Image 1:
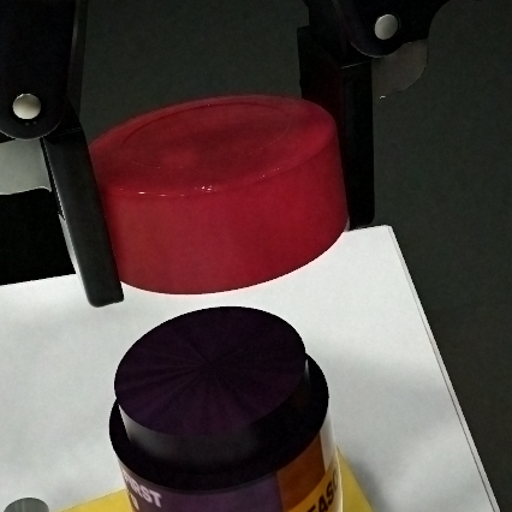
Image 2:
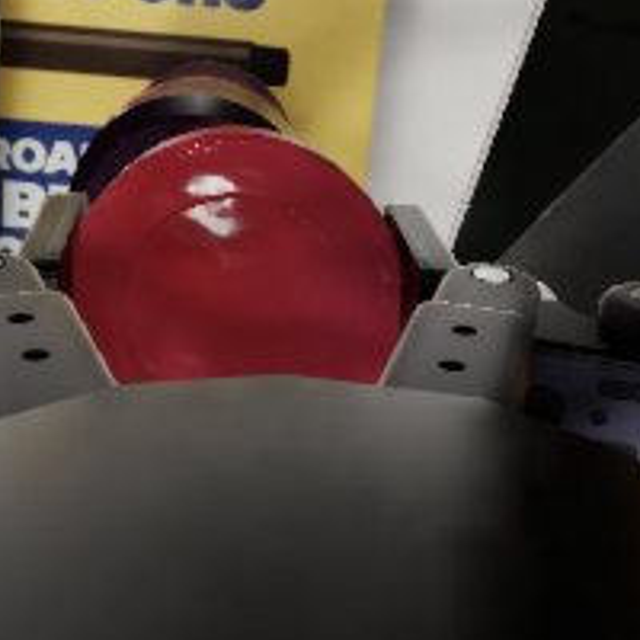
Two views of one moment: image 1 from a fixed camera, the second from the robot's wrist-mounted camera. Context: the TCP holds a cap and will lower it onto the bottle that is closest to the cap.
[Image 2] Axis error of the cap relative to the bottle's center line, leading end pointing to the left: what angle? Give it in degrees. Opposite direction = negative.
1
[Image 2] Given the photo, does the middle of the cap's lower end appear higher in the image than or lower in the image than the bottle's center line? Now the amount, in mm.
lower, 0.6 mm
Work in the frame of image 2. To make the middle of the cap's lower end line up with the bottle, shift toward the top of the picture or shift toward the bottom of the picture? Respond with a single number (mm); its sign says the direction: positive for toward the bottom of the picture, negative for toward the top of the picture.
-0.6
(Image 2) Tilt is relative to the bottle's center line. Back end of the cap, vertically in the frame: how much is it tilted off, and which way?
5°, up
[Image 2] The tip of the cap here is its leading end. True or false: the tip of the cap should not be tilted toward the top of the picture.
False
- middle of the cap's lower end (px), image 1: [225, 229]
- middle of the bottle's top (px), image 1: [210, 365]
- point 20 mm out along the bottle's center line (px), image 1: [193, 291]
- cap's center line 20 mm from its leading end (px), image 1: [206, 136]
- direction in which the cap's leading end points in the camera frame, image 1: [0.14, 0.88, 0.46]
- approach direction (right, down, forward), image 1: [0.11, 0.83, 0.54]
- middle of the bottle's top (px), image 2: [189, 233]
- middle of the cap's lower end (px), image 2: [234, 282]
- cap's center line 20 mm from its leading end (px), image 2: [235, 307]
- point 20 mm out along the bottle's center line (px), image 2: [183, 260]
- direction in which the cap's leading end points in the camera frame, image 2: [-0.06, -0.20, 0.98]
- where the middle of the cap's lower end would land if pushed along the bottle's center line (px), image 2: [236, 236]
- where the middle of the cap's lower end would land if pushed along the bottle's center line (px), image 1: [248, 352]
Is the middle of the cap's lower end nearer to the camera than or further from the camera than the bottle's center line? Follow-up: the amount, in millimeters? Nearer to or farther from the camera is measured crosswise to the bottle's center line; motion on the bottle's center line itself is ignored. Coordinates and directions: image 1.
further, 1.4 mm
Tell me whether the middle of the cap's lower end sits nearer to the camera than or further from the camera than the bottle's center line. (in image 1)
further
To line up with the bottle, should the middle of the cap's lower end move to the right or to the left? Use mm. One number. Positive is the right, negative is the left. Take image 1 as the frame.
-8.7
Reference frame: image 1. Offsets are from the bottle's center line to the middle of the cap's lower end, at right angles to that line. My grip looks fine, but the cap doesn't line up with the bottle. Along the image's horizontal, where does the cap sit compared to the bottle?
To the right of it.
